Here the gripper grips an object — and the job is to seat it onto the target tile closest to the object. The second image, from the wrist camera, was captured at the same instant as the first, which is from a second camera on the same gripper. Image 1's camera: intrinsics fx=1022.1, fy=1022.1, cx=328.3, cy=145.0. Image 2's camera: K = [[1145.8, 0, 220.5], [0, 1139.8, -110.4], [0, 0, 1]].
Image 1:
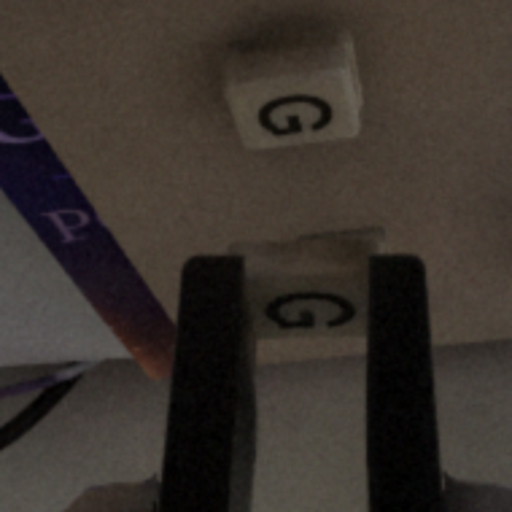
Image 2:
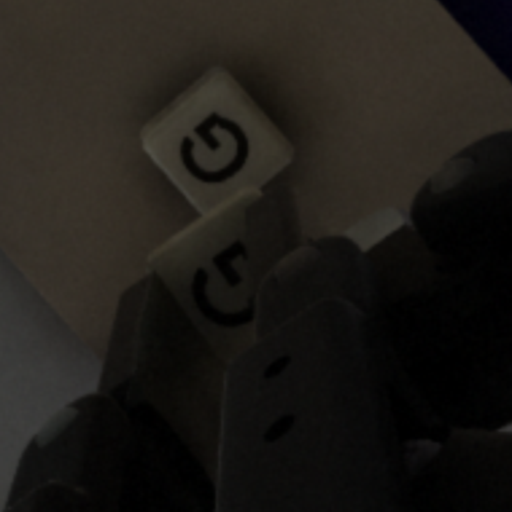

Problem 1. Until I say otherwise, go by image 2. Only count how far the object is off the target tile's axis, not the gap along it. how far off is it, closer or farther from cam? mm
farther, 7.3 mm
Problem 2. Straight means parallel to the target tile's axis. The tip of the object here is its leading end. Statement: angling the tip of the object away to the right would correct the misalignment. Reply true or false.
true
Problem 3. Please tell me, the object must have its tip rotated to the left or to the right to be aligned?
To the right.
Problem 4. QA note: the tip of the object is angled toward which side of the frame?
Left
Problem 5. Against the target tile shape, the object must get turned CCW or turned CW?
CCW
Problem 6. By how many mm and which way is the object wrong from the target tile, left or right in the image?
6.7 mm right
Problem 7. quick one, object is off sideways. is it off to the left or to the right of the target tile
to the right
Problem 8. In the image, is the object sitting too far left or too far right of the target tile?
Right
